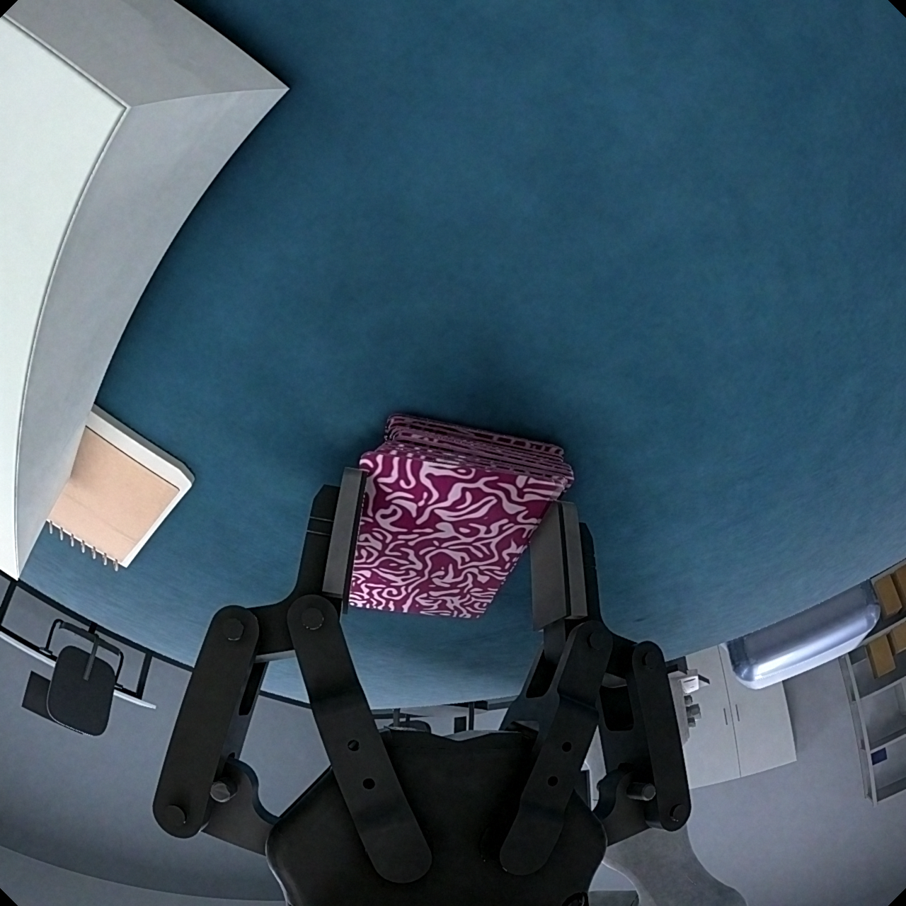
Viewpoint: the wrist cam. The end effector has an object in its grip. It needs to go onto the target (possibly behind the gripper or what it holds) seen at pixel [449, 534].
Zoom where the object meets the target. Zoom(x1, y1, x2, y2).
zoom(170, 220, 630, 680)
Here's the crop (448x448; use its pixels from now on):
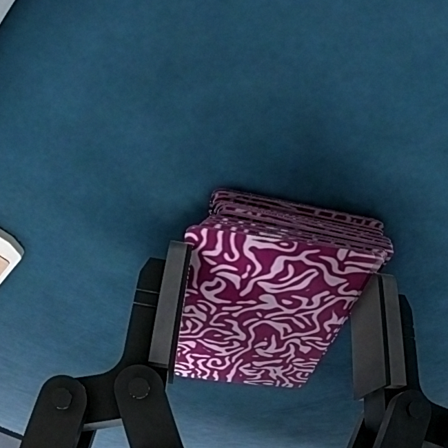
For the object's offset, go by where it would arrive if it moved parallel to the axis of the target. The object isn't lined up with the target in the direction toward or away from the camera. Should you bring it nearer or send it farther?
Farther
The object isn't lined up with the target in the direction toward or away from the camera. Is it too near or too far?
Too near
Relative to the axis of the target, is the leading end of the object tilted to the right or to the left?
Left
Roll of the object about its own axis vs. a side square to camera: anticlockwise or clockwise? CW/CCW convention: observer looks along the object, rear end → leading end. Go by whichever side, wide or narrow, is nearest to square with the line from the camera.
Clockwise
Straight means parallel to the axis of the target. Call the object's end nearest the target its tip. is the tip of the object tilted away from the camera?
yes
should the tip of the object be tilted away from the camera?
no
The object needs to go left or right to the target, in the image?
Right
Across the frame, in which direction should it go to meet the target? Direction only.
right
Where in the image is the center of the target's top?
x=272, y=305
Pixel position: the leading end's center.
x=265, y=318
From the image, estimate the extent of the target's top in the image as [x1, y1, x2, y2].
[183, 210, 398, 361]
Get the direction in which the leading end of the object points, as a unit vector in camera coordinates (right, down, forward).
[-0.02, -0.66, 0.75]
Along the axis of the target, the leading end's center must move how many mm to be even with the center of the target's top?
6.3 mm
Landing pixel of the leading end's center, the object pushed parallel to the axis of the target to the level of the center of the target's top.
x=265, y=303
